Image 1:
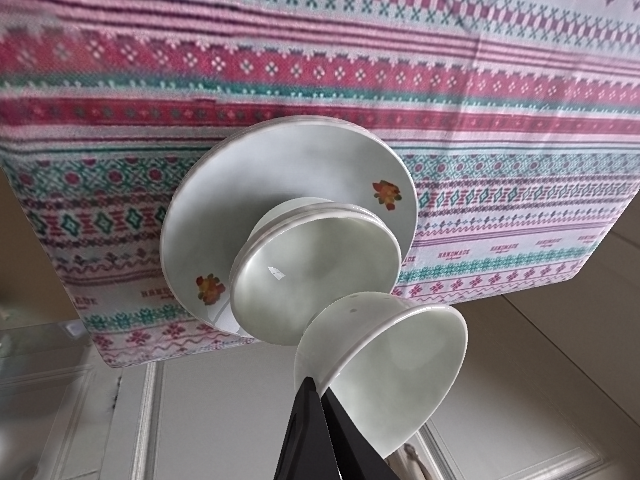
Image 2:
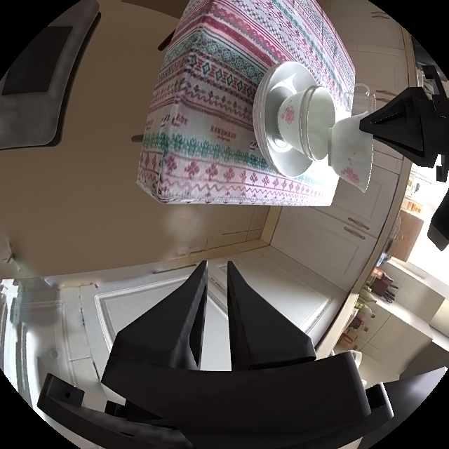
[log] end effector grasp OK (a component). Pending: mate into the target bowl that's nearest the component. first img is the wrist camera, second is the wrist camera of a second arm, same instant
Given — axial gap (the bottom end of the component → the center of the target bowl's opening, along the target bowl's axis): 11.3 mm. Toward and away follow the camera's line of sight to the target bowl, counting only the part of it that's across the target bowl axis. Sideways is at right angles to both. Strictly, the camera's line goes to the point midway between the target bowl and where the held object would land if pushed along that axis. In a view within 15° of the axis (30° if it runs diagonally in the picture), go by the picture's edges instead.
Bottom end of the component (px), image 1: (337, 331)
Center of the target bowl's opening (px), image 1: (322, 289)
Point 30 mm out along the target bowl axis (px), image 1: (338, 328)
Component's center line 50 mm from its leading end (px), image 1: (389, 391)
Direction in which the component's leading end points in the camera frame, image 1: [-0.49, -0.39, 0.78]
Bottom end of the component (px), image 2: (329, 146)
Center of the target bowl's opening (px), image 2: (323, 124)
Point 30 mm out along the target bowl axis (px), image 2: (344, 128)
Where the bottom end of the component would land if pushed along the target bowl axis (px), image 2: (322, 145)
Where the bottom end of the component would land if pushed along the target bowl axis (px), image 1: (331, 317)

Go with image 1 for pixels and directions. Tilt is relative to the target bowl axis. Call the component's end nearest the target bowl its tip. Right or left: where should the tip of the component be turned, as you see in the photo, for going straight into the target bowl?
right

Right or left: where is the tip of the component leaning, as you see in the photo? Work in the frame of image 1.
left

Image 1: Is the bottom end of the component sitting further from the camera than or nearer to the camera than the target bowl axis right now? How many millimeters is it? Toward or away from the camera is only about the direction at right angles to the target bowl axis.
Further, 29.7 mm

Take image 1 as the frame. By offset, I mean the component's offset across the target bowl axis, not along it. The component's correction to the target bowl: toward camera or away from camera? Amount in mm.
Toward camera, 29.7 mm.

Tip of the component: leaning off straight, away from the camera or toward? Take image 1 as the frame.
Away

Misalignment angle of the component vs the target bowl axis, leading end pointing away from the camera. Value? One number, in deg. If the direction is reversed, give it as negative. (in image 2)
-14

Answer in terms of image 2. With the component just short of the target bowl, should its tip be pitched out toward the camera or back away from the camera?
Back away from the camera
